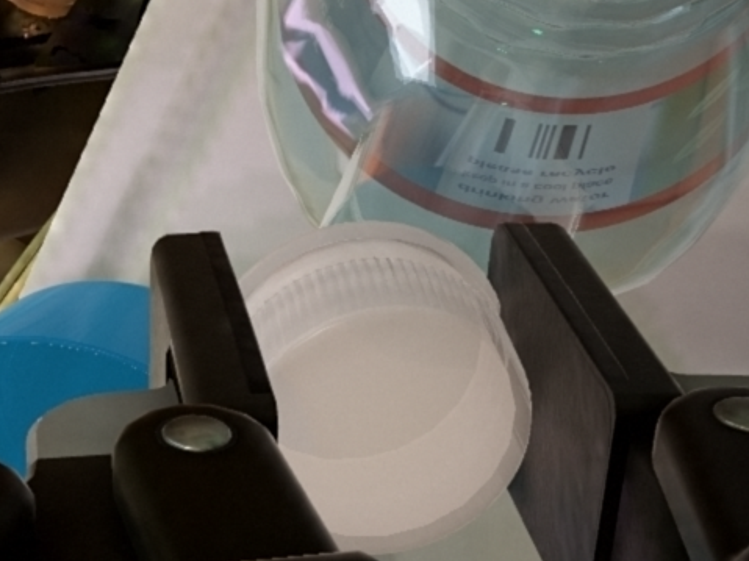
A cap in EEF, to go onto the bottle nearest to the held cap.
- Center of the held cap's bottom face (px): (354, 354)
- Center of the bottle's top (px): (433, 273)
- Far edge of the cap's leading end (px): (319, 477)
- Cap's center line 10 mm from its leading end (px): (373, 409)
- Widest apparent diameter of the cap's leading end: 301 px
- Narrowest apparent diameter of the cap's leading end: 251 px
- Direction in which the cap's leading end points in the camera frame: [-0.02, -0.51, 0.86]
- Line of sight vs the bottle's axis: 35°
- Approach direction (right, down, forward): [0.36, -0.58, 0.73]
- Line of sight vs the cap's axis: 32°
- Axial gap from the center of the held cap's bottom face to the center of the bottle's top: 16 mm
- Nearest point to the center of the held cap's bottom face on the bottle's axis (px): (400, 362)
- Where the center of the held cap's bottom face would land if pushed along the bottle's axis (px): (390, 266)

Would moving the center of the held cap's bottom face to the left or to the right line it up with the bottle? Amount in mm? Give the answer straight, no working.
Right, 4 mm

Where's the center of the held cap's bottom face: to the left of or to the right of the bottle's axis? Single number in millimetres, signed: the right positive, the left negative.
-4

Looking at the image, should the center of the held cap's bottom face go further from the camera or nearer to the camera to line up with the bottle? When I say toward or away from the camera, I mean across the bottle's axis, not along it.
Nearer

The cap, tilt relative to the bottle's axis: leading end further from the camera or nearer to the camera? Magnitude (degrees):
Further, 12°

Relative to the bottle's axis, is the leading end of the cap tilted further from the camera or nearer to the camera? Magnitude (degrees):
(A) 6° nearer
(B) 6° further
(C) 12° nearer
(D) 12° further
D

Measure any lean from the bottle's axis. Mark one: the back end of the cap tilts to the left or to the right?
right

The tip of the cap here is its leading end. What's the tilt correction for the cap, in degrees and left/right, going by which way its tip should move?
20° right
